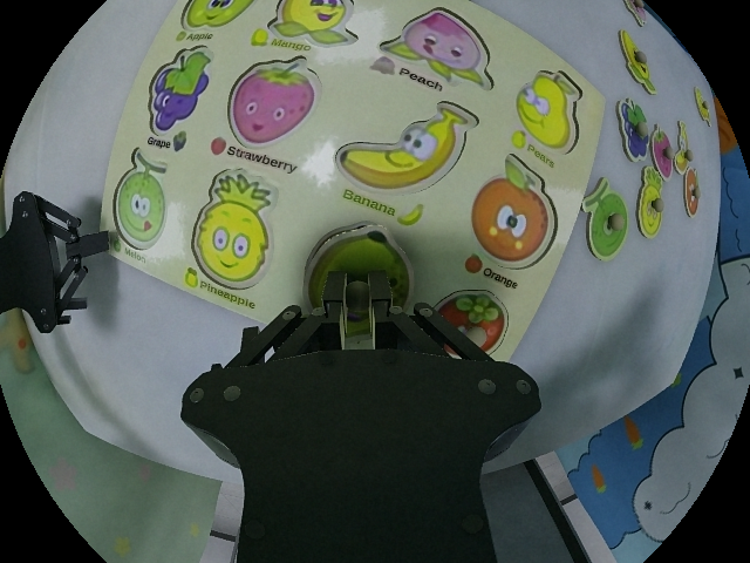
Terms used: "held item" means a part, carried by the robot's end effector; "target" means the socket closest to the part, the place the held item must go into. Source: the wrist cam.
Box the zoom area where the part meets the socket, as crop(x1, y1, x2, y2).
crop(260, 190, 440, 370)
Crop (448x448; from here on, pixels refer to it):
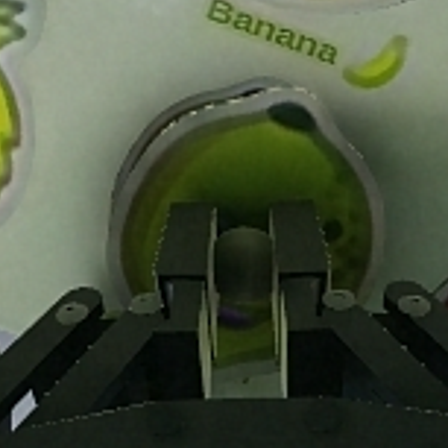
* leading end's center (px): x=245, y=242
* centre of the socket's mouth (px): x=231, y=219
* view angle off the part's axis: 20 degrees
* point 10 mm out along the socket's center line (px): x=230, y=234
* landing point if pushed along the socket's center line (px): x=246, y=216
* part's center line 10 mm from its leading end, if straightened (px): x=245, y=261
